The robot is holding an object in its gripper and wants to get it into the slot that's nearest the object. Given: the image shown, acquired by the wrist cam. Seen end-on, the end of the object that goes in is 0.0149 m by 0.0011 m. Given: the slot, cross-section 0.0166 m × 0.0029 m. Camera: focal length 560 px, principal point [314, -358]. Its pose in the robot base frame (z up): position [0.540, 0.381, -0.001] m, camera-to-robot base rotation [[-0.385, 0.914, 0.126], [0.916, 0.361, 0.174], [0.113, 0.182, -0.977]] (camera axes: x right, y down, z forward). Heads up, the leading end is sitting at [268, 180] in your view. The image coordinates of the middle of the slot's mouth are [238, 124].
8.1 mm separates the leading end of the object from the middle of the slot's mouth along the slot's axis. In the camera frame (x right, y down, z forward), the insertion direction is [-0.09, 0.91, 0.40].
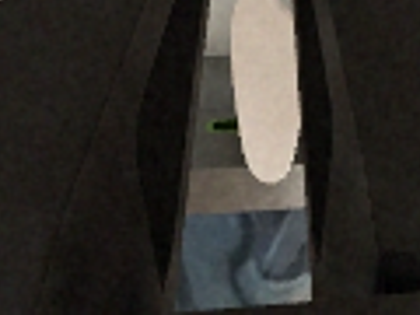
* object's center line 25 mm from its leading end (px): [268, 132]
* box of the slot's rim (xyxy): [212, 119, 264, 130]
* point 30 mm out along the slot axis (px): [241, 68]
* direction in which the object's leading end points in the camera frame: [-0.03, 0.91, 0.40]
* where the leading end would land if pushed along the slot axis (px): [267, 195]
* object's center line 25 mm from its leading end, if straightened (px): [273, 131]
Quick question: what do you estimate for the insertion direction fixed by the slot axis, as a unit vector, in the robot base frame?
[0.92, 0.32, -0.23]
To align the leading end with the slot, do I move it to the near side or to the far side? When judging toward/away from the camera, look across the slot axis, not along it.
far side
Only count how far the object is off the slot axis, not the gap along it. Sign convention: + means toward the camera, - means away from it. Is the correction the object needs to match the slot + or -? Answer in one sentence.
The correction is -.
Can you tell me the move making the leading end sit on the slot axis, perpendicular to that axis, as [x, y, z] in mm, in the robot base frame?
[-1.0, -9.9, -17.6]
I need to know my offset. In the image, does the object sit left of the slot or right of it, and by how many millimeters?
Right of it, 11 mm
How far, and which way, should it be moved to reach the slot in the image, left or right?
11 mm left
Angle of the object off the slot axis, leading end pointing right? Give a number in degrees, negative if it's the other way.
3
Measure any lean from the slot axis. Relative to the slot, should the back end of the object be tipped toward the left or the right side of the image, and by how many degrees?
Toward the right side, 3 degrees
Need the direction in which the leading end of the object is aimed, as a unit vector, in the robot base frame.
[0.90, 0.37, -0.23]
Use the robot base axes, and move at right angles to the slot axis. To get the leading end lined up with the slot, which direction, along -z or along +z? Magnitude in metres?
-z, 0.018 m
